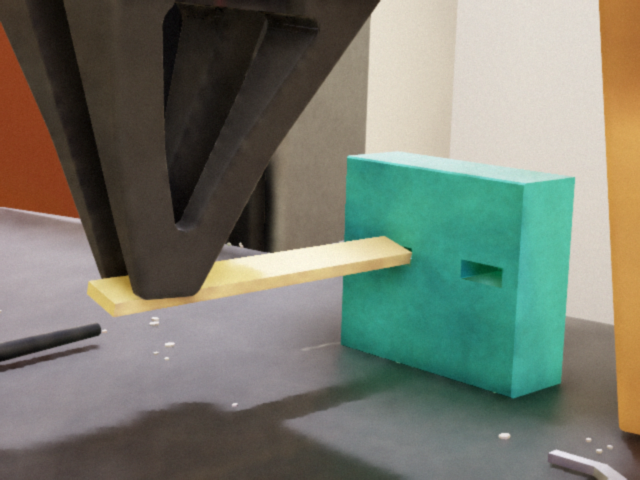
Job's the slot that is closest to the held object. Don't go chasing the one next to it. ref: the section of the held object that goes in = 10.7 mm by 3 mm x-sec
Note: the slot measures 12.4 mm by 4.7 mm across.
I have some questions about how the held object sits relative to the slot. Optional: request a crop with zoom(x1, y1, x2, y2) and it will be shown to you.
zoom(270, 190, 440, 360)
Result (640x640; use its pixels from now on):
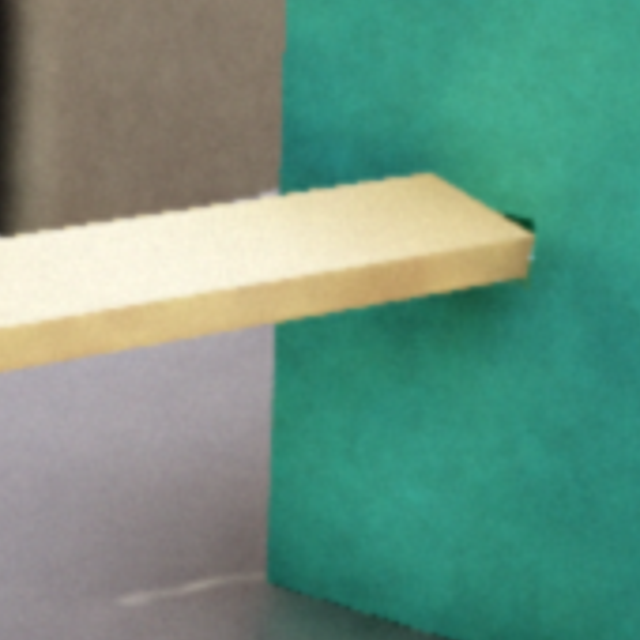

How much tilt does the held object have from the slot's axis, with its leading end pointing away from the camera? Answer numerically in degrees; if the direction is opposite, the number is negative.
-1

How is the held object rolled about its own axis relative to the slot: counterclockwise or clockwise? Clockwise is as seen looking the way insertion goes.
Clockwise

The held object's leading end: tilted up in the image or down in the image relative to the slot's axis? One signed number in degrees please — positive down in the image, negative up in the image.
0

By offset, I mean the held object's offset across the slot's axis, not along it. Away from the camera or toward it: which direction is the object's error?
Toward the camera.

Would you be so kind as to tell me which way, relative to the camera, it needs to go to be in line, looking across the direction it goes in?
Away from the camera
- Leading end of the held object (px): (481, 223)
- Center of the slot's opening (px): (463, 239)
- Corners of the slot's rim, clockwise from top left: (398, 190), (534, 220), (531, 289), (395, 258)
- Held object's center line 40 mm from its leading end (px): (25, 297)
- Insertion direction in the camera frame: [0.72, -0.11, 0.68]
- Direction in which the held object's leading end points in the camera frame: [0.73, -0.11, 0.67]

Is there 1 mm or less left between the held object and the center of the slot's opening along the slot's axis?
Yes
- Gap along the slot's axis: 0.6 mm
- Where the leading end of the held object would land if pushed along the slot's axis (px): (487, 222)
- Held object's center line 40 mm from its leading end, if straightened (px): (31, 300)
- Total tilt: 1 degree
